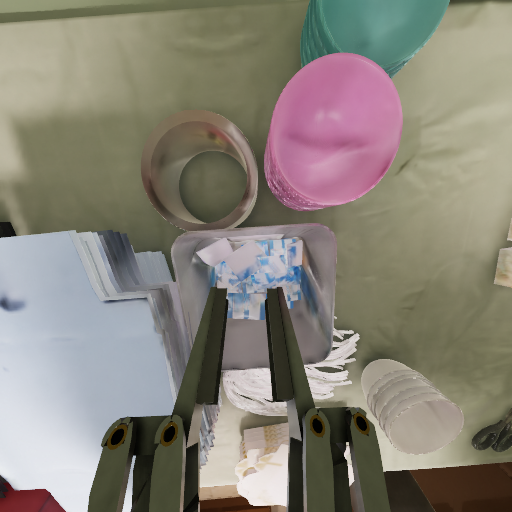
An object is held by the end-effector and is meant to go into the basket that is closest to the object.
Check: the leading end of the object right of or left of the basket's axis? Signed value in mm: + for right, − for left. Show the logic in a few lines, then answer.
Leading end at (246, 305), basket at (258, 305)
Gap along the axis ≈ 4.2 mm
Pushed straight in, it lands at (246, 302)
Its miss has a component of 11.8 px left
Scale that way ≈ 1.16 px/mm
Offset = 11.8 / 1.16 = 10.2 mm
Answer: -10.2
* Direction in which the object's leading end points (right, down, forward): [-0.01, -0.10, 1.00]
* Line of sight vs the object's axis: 24°
